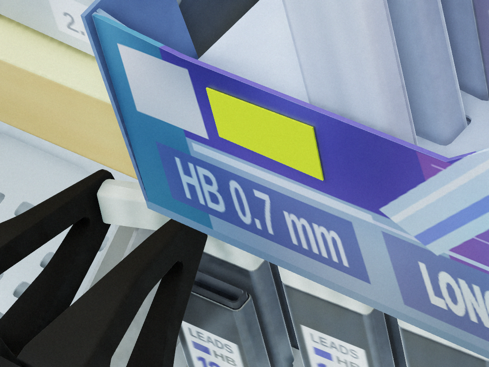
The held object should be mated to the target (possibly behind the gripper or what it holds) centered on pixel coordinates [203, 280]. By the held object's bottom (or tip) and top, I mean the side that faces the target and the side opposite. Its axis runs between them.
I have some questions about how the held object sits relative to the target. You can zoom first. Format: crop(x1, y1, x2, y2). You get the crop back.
crop(50, 117, 300, 367)
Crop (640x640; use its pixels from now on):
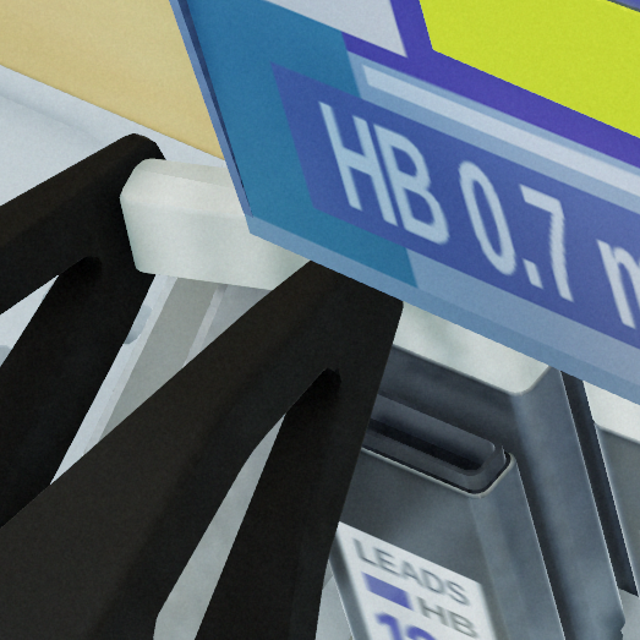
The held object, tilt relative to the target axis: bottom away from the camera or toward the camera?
toward
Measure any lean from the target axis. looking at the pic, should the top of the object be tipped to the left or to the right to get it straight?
left
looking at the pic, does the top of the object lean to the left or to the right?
right
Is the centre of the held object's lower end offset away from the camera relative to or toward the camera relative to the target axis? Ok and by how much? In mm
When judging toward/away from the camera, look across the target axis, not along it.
away, 11.3 mm
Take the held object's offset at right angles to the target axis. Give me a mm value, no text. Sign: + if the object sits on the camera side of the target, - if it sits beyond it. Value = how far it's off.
-11.3
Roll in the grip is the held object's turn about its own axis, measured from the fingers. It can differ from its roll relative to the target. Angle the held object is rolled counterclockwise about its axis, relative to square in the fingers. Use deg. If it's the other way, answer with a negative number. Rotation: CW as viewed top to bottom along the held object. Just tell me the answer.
+20
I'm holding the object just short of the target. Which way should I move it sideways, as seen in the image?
Right.
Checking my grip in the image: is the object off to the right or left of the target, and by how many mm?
Left, 9.2 mm
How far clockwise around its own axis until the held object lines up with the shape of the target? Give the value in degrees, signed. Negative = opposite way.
+18
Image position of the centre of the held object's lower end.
(266, 267)
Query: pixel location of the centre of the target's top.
(392, 419)
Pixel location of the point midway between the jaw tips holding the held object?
(269, 212)
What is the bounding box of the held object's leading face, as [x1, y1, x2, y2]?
[131, 228, 403, 307]
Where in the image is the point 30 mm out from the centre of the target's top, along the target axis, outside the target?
(341, 244)
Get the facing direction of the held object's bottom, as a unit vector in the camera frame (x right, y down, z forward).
[0.12, 0.75, 0.65]
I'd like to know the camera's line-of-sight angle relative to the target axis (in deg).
45 degrees
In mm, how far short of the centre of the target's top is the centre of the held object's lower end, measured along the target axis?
19.4 mm
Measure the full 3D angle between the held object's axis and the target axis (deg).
4 degrees
